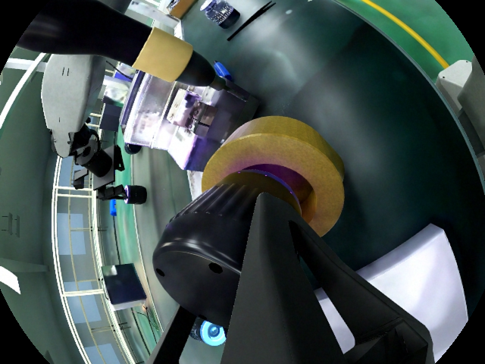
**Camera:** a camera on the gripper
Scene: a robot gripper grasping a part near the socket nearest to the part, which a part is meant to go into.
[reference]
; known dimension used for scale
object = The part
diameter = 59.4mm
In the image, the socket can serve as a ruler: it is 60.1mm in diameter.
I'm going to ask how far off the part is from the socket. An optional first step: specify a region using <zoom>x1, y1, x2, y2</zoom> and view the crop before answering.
<zoom>100, 84, 380, 364</zoom>
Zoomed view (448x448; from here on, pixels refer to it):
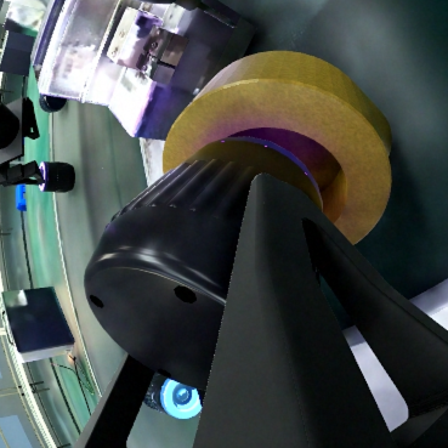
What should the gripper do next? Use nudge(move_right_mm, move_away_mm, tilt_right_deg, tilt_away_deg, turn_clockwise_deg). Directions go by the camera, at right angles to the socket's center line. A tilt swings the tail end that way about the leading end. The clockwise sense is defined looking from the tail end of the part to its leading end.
nudge(8.0, -2.2, 5, 12, 0)
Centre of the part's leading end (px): (247, 206)
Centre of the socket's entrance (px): (271, 194)
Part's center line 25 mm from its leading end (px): (227, 245)
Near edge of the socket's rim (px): (289, 130)
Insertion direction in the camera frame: [0.25, -0.55, 0.79]
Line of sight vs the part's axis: 34°
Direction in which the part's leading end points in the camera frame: [0.31, -0.35, 0.89]
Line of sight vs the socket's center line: 42°
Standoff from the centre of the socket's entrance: 8 mm
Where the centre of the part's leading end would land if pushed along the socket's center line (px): (251, 193)
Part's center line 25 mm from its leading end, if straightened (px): (232, 257)
